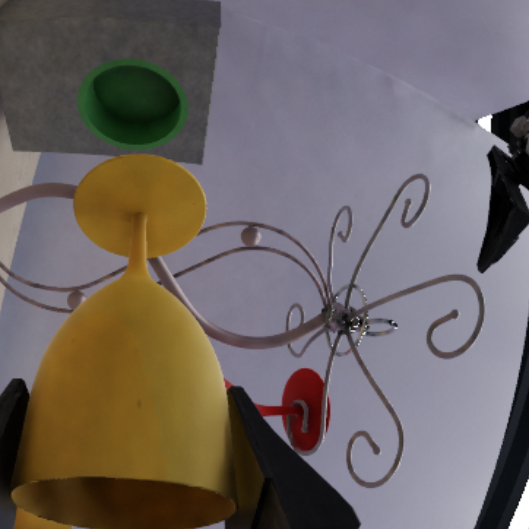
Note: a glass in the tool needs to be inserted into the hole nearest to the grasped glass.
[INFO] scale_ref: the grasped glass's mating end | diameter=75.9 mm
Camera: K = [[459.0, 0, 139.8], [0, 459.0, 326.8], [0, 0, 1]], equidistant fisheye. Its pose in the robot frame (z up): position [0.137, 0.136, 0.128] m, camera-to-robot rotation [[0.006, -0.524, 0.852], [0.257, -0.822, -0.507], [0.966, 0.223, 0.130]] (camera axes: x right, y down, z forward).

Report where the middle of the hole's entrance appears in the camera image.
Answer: (132, 107)

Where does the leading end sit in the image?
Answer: (140, 208)

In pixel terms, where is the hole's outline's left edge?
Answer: (84, 97)

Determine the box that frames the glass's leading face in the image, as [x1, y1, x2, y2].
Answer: [74, 152, 206, 254]

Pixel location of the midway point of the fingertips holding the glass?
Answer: (127, 409)

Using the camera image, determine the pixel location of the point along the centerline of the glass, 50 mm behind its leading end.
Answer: (136, 271)

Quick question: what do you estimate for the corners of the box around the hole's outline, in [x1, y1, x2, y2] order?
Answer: [84, 65, 180, 144]

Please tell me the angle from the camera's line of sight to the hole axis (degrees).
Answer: 34°

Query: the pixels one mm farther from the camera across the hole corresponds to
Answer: 1.0

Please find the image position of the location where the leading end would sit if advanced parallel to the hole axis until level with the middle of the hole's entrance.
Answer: (162, 91)

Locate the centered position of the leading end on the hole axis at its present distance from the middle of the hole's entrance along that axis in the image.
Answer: (100, 225)

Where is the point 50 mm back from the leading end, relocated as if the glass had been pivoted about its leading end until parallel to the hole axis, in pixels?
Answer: (127, 277)

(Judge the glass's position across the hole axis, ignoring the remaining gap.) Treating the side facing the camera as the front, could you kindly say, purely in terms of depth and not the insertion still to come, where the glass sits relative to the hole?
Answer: In front of it

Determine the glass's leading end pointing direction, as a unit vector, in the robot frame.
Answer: [0.93, 0.37, -0.06]

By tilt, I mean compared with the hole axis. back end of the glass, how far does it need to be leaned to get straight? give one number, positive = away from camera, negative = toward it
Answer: +7°

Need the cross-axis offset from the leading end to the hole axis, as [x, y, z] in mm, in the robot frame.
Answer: [11.0, -19.7, -19.7]

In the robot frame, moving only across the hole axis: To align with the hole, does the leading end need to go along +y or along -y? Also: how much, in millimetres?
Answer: -y, 19.7 mm
